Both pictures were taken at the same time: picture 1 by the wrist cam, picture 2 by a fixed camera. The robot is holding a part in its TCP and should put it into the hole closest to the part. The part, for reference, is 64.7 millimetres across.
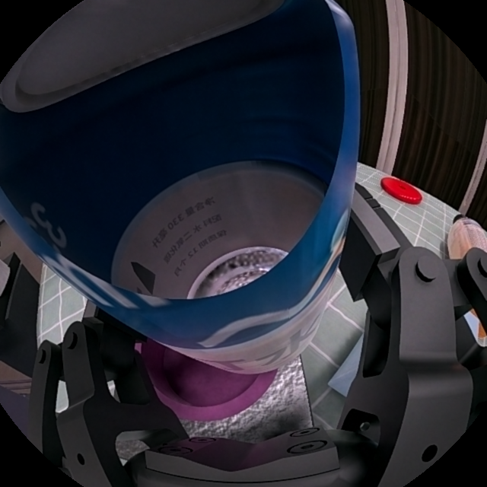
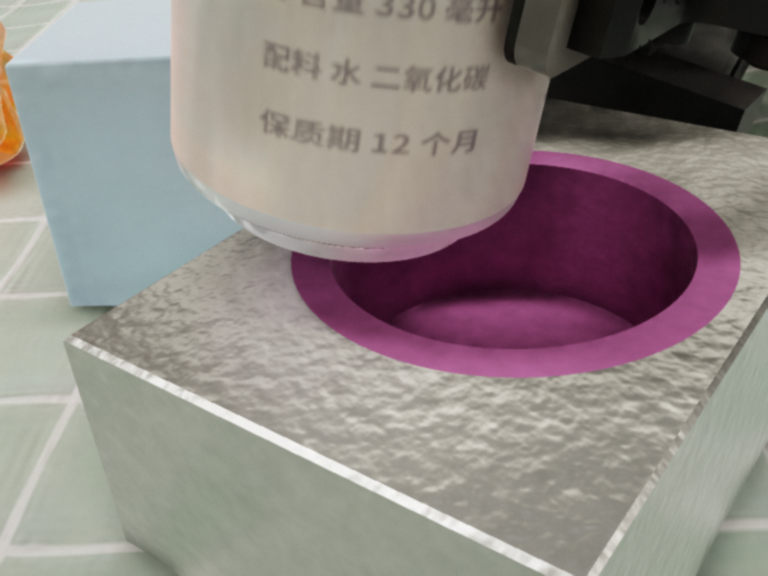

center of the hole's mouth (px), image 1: [200, 342]
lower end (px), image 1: [253, 310]
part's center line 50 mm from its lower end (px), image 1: [224, 245]
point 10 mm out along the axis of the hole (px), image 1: [195, 334]
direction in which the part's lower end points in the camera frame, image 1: [0.22, 0.65, 0.73]
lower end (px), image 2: [345, 193]
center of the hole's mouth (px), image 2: [508, 241]
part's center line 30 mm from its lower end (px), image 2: [364, 39]
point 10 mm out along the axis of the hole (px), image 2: [509, 193]
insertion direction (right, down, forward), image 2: [0.07, 0.84, 0.54]
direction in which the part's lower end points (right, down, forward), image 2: [-0.13, 0.82, 0.55]
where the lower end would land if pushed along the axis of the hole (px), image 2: [349, 232]
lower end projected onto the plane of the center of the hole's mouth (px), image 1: [254, 318]
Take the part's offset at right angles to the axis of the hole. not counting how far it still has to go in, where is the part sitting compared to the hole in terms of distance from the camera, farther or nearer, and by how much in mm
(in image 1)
farther, 5 mm
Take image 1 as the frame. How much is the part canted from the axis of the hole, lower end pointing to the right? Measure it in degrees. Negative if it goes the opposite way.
11
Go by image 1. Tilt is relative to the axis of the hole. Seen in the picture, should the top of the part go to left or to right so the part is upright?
right
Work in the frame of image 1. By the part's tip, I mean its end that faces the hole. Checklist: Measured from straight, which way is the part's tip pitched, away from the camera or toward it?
The tip is pitched 3° away from the camera.
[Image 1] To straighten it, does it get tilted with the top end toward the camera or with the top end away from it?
Top away
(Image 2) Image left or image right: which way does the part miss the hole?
Image left
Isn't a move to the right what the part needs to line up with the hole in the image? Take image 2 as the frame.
Yes
